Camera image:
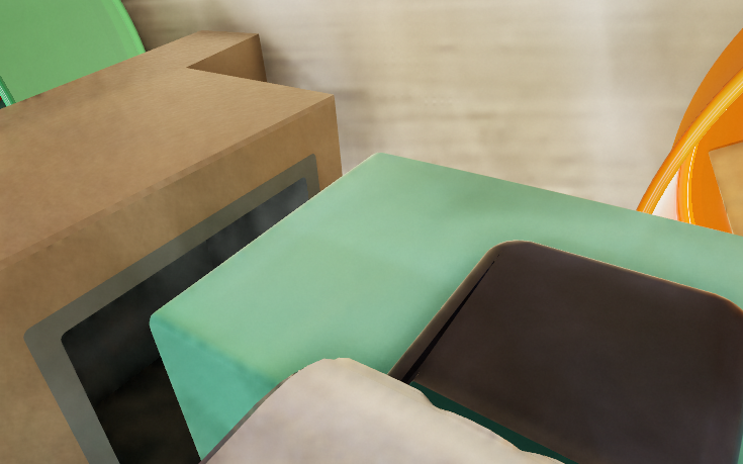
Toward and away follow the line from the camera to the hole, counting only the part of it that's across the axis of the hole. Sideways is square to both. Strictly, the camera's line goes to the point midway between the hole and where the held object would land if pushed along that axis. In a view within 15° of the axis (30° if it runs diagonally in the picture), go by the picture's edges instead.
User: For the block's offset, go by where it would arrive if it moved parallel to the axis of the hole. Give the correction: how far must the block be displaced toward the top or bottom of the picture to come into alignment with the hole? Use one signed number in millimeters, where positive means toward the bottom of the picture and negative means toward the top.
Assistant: +7 mm

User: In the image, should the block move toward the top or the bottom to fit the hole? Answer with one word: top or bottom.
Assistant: bottom

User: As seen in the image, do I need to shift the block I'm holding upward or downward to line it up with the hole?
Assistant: downward

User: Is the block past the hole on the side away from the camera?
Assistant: No
